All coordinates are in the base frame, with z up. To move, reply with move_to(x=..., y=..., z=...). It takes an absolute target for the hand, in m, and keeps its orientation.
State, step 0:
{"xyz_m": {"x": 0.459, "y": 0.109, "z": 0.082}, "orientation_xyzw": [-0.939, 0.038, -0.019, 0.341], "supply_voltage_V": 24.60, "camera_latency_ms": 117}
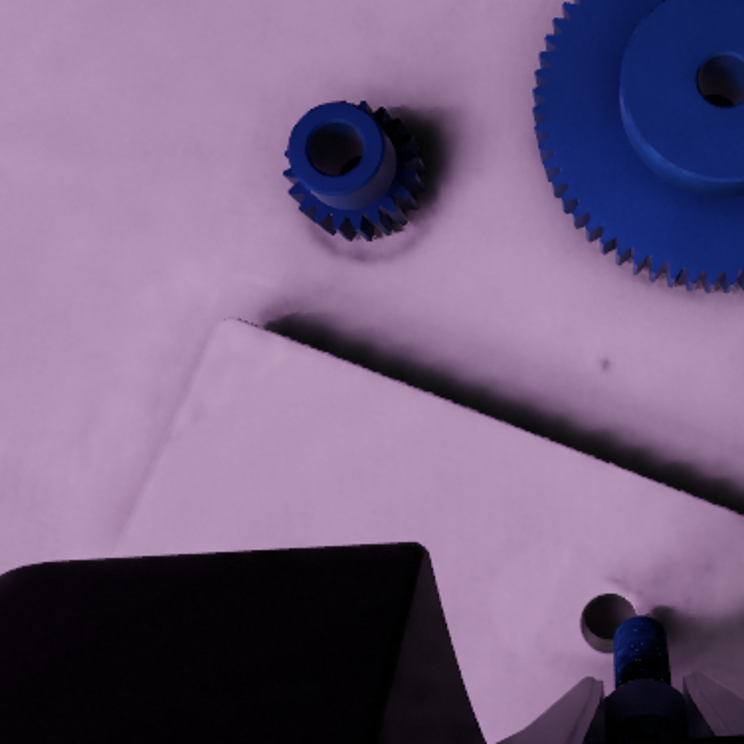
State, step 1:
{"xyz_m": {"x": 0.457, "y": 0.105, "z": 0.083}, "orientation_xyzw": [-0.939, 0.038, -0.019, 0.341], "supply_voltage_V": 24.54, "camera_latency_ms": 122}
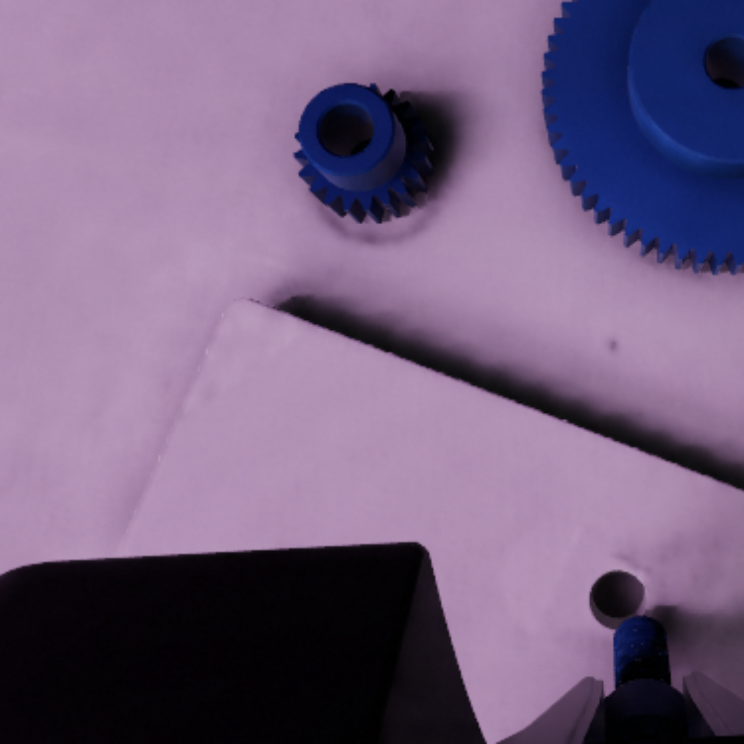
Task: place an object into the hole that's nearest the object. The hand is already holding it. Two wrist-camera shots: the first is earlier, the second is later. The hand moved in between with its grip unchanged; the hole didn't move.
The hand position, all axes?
{"x": 0.457, "y": 0.105, "z": 0.083}

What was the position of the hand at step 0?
{"x": 0.459, "y": 0.109, "z": 0.082}
